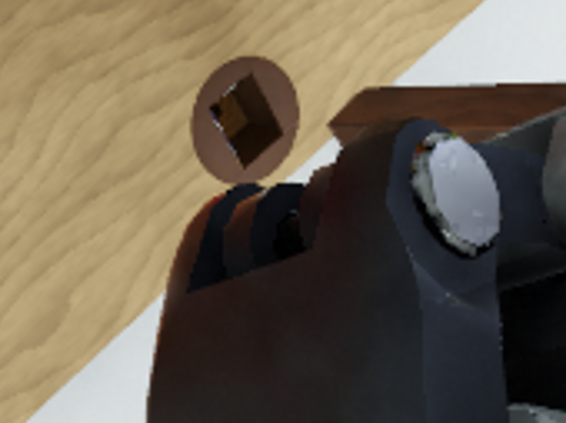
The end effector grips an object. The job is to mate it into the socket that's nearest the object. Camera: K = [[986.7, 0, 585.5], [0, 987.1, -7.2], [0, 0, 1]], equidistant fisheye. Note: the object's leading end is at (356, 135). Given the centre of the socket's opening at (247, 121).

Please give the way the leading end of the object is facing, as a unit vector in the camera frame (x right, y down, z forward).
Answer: [-0.77, 0.09, 0.63]

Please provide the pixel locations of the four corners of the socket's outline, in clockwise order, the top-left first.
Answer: (210, 107), (251, 74), (282, 133), (243, 167)

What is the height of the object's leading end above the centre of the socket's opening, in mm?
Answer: 31 mm

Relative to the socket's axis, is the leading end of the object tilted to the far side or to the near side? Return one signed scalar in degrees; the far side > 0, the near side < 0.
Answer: 5

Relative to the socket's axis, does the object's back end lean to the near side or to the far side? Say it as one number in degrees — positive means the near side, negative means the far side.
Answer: 5

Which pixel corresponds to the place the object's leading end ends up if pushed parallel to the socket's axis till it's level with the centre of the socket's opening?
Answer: (265, 108)

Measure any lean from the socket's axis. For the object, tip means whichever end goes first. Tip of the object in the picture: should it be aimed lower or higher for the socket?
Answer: higher

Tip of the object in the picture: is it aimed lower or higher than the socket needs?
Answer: lower

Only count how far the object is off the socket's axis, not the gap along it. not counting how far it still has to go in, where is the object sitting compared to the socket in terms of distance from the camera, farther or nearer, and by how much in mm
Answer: farther, 4 mm

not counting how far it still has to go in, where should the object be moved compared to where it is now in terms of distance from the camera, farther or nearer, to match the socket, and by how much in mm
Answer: nearer, 4 mm

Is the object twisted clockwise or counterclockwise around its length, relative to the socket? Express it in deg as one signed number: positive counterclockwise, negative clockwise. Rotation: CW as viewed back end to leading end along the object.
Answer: 4
